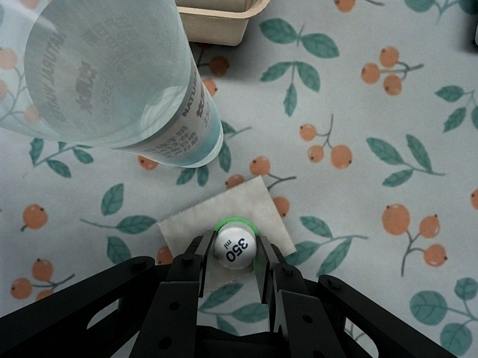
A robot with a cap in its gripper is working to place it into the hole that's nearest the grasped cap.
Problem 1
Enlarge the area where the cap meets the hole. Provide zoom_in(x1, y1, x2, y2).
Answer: zoom_in(200, 190, 300, 290)
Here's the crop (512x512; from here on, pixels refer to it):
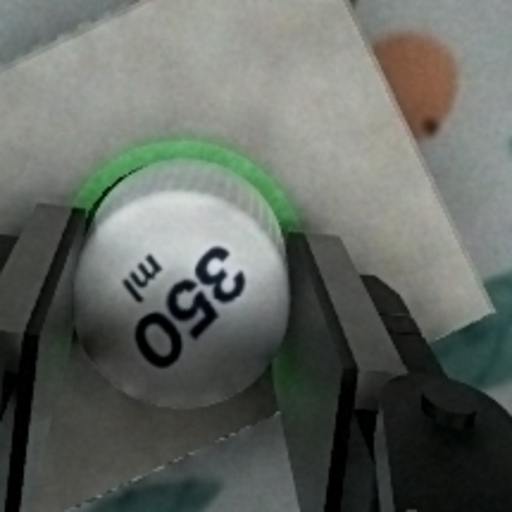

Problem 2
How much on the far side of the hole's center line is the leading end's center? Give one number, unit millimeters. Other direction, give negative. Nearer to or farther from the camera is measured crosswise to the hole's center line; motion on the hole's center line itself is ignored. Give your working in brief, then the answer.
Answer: Leading end at (185, 256), hole at (181, 266)
Gap along the axis ≈ 2.3 mm
Pushed straight in, it lands at (185, 250)
Its miss has a component of 16.6 px towards the camera
Scale that way ≈ 6.6 px/mm
Offset = 16.6 / 6.6 = 2.5 mm
Answer: -2.5

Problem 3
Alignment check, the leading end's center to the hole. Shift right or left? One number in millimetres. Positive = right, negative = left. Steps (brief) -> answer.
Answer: Leading end at (185, 256), hole at (181, 266)
Gap along the axis ≈ 2.3 mm
Pushed straight in, it lands at (185, 250)
Its miss has a component of 3.1 px right
Scale that way ≈ 6.58 px/mm
Offset = 3.1 / 6.58 = 0.5 mm
Answer: -0.5

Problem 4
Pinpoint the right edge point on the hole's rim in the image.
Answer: (288, 276)

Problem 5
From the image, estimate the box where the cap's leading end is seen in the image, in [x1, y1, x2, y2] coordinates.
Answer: [86, 157, 284, 354]

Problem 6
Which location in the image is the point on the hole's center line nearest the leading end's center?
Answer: (180, 273)
